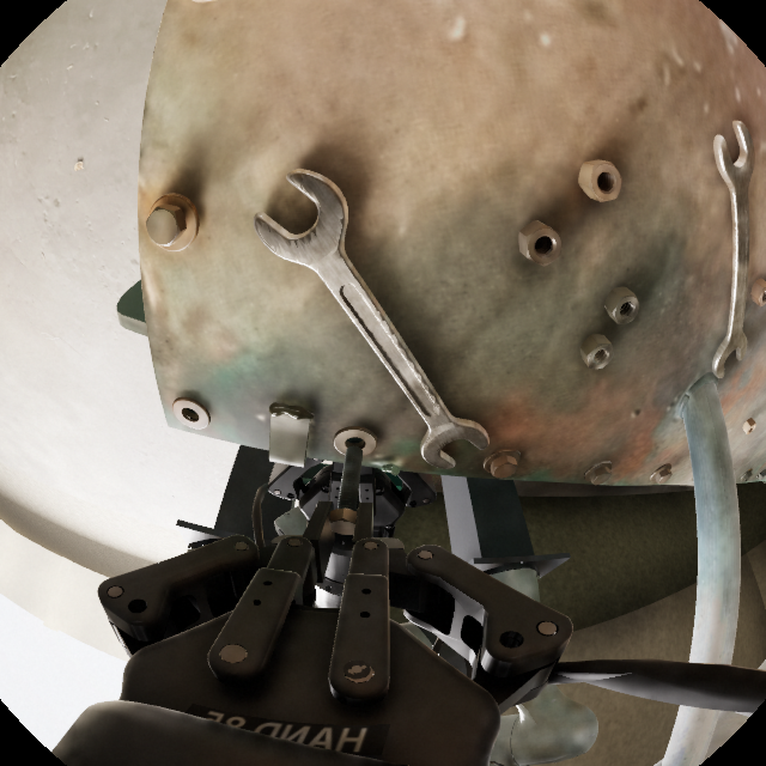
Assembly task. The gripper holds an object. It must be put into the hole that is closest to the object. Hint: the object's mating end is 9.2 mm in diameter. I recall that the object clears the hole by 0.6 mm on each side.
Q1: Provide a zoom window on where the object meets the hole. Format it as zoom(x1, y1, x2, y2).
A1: zoom(300, 400, 420, 520)
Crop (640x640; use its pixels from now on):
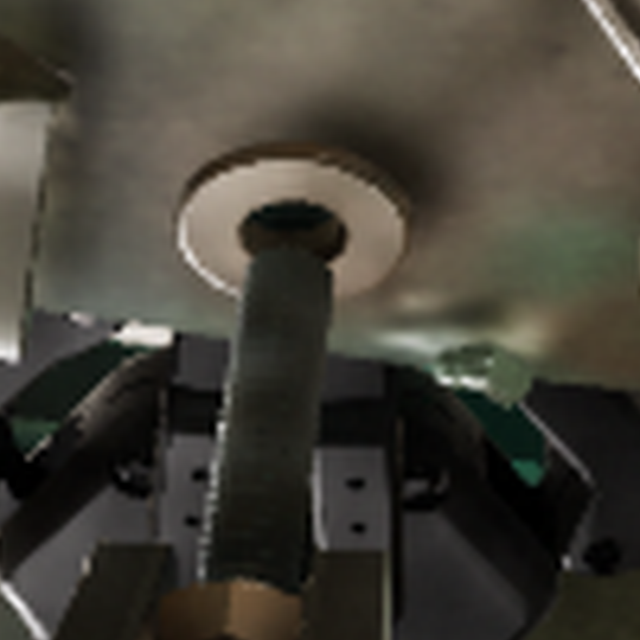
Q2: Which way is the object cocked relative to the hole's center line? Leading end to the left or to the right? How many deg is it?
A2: Right, 3°
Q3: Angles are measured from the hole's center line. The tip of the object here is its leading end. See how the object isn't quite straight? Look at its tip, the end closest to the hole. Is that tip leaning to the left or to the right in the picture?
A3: Right
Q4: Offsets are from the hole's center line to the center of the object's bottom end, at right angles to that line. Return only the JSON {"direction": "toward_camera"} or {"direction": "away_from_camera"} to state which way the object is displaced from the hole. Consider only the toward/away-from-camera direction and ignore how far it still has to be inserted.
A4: {"direction": "away_from_camera"}
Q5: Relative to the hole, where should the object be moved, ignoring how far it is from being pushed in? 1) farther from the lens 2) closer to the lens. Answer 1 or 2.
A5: 2
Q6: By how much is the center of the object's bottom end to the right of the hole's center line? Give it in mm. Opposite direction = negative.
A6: 0
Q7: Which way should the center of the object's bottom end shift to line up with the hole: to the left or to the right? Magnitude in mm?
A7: 0 mm
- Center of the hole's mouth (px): (293, 236)
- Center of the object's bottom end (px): (290, 271)
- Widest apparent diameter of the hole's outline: 112 px
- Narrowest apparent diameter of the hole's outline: 72 px
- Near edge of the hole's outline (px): (295, 199)
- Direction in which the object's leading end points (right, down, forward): [0.05, -0.62, 0.78]
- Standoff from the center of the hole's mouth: 3 mm
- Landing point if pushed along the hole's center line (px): (292, 246)
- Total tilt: 3°
